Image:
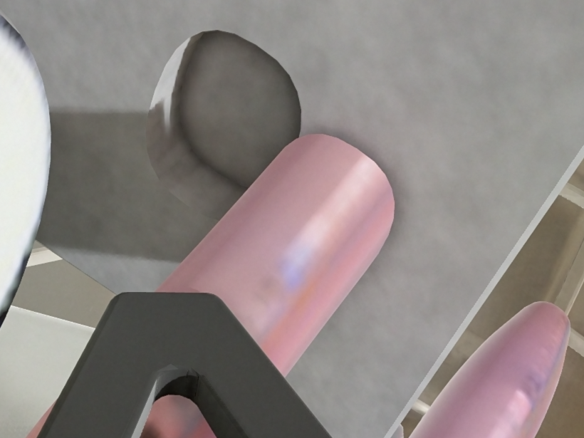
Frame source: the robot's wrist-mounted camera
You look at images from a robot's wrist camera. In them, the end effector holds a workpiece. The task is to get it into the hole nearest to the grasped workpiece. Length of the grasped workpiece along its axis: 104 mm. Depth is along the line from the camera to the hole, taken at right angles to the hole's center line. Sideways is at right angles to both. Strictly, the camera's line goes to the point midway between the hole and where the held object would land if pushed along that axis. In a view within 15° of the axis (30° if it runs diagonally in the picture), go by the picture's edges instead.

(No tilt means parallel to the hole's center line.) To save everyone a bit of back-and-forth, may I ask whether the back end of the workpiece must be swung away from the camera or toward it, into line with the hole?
Toward
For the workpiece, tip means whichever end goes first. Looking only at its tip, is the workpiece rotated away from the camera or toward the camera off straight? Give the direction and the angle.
Toward the camera, 5.4°
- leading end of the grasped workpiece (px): (321, 215)
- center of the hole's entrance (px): (219, 130)
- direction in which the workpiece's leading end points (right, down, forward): [0.56, -0.54, 0.63]
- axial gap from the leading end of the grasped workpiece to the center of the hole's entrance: 4 mm
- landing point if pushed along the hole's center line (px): (330, 204)
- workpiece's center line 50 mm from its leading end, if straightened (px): (164, 404)
